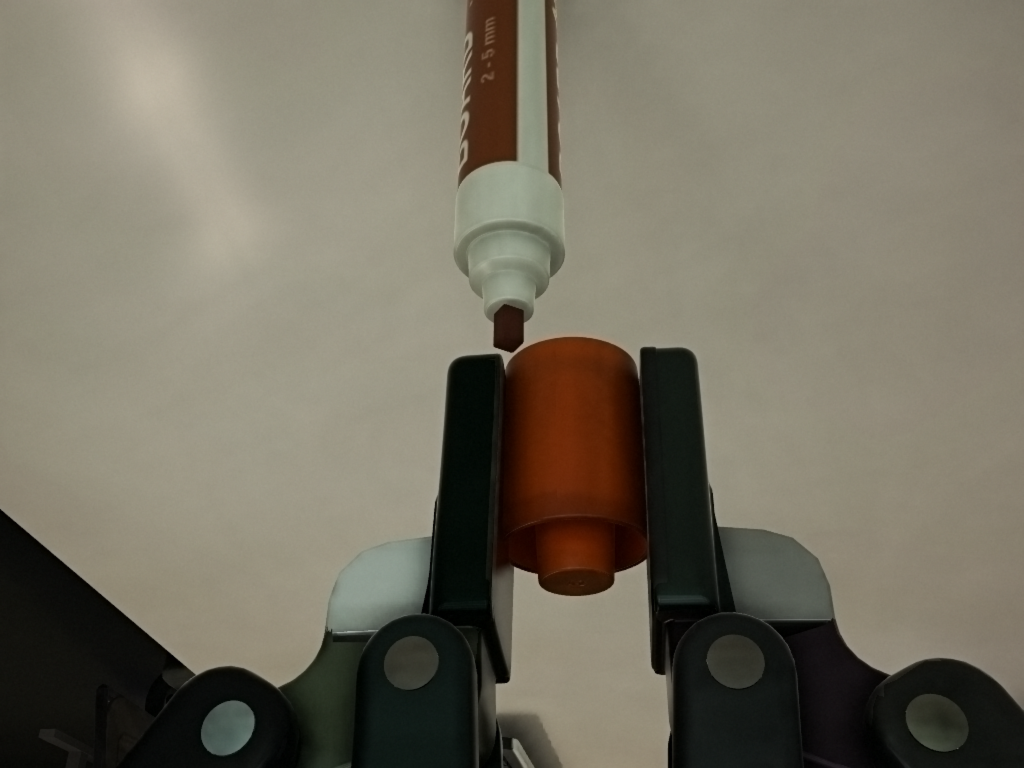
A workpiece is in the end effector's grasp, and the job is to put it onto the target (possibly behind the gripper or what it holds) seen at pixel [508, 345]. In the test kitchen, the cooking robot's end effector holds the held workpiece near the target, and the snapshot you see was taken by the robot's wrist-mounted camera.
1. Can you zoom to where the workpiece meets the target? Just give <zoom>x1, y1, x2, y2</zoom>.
<zoom>420, 280, 790, 650</zoom>
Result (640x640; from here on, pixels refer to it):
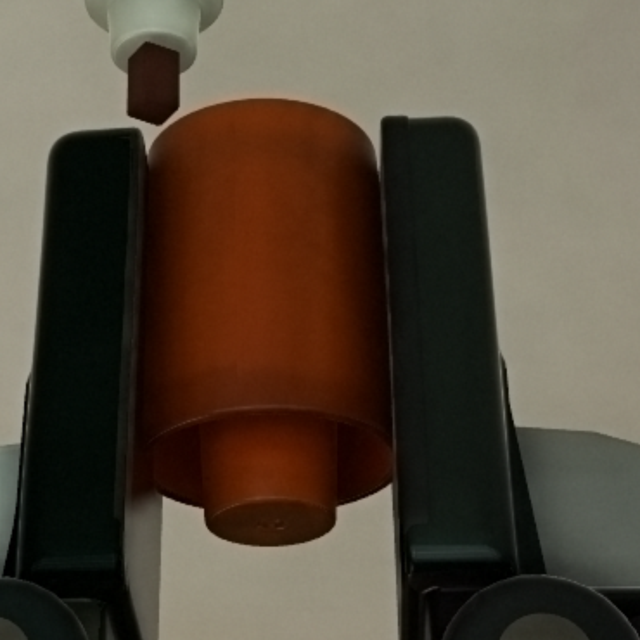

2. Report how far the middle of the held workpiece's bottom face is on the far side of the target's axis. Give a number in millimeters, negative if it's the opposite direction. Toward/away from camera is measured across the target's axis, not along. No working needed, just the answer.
-9

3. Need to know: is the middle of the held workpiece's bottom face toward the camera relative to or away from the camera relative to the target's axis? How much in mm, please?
Toward, 9 mm

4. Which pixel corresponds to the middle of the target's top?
[153, 113]

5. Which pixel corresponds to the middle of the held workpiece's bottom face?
[260, 160]

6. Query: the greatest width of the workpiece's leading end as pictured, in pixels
231 px

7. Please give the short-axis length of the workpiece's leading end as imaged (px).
123 px

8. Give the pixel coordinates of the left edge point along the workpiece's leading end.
[145, 161]

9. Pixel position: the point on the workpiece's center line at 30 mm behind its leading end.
[270, 522]

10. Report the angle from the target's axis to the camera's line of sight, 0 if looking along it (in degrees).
56°

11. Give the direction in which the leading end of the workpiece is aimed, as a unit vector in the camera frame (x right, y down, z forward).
[0.01, -0.85, 0.53]

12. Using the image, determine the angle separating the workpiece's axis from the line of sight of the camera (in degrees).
58°

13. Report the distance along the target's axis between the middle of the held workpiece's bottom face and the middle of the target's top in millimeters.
11 mm

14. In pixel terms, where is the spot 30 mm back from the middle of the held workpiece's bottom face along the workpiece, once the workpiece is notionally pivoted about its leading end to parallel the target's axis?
[271, 522]

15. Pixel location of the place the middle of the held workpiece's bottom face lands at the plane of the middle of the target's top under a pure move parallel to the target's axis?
[257, 50]

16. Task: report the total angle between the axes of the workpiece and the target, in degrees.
0°
